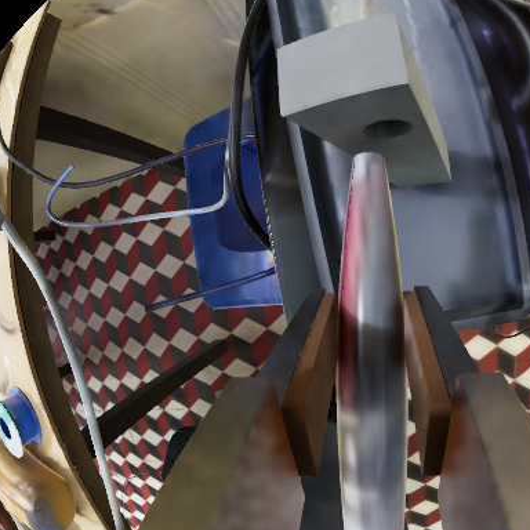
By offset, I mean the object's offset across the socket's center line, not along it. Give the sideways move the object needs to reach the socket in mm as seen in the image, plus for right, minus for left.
+5.4 mm
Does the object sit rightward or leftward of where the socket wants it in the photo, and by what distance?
Leftward, 5.4 mm
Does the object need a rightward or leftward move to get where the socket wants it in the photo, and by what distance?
Rightward, 5.4 mm
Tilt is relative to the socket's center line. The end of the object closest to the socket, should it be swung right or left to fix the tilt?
It should be swung left.
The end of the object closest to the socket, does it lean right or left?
It leans right.
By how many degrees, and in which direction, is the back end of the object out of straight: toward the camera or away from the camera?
5.2°, toward the camera
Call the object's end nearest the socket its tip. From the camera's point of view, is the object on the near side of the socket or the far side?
The far side.
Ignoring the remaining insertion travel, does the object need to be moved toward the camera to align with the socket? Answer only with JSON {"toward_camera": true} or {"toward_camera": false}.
{"toward_camera": true}
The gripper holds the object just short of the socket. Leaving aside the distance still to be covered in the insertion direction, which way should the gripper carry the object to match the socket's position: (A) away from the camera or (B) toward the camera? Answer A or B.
B
